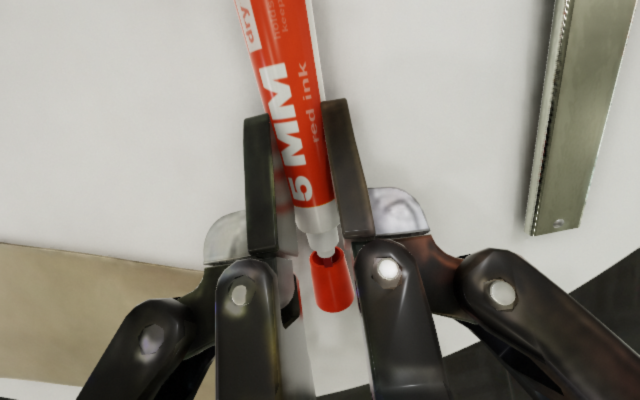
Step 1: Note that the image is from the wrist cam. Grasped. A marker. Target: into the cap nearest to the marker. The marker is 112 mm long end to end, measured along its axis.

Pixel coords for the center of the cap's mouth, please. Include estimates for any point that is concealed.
(326, 255)
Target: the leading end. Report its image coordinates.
(328, 264)
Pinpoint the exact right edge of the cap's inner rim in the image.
(340, 252)
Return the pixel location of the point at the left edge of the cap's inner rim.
(312, 258)
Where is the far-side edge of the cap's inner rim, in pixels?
(324, 247)
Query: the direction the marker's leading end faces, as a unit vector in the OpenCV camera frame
[0.17, 0.87, 0.46]
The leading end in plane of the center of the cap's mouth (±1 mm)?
Yes
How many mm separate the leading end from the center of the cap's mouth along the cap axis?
0 mm
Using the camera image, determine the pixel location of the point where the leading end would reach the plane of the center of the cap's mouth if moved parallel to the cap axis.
(328, 265)
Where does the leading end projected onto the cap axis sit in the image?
(326, 254)
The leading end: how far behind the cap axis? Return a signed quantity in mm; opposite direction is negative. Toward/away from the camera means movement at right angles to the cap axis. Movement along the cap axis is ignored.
-6
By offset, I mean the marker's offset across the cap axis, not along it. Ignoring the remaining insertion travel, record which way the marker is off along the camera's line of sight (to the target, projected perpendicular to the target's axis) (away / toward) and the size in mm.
Toward, 6 mm
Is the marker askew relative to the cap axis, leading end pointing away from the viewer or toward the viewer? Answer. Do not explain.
Away
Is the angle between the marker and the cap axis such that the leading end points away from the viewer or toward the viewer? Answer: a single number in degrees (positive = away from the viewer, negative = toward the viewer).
+3
